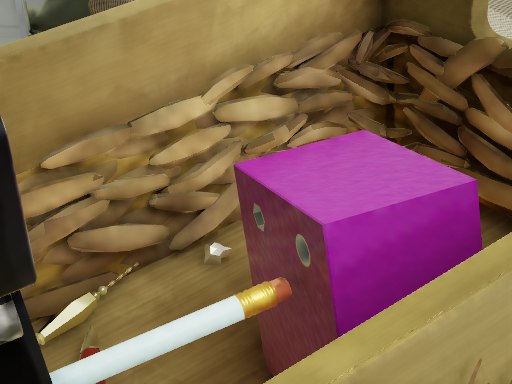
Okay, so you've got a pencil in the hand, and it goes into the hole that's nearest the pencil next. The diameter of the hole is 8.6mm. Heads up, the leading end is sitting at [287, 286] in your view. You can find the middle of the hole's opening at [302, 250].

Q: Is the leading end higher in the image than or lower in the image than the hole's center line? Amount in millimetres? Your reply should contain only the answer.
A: 9 mm lower
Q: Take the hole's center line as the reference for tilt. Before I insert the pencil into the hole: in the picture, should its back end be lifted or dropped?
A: Lifted
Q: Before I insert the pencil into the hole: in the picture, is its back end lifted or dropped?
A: Dropped
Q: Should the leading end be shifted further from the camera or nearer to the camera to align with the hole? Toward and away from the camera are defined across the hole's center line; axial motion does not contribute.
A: Nearer
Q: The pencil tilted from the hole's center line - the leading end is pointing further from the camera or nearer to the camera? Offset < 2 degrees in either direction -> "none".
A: none
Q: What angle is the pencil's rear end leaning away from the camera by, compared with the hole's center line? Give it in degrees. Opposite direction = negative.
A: -1
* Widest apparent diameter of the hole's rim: 30 px
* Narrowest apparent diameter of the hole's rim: 10 px
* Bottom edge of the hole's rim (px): [307, 264]
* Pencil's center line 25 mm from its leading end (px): [210, 319]
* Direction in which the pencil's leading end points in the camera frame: [0.88, -0.34, 0.33]
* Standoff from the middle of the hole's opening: 6 mm
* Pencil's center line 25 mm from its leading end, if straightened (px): [207, 311]
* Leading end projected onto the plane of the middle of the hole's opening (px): [306, 280]
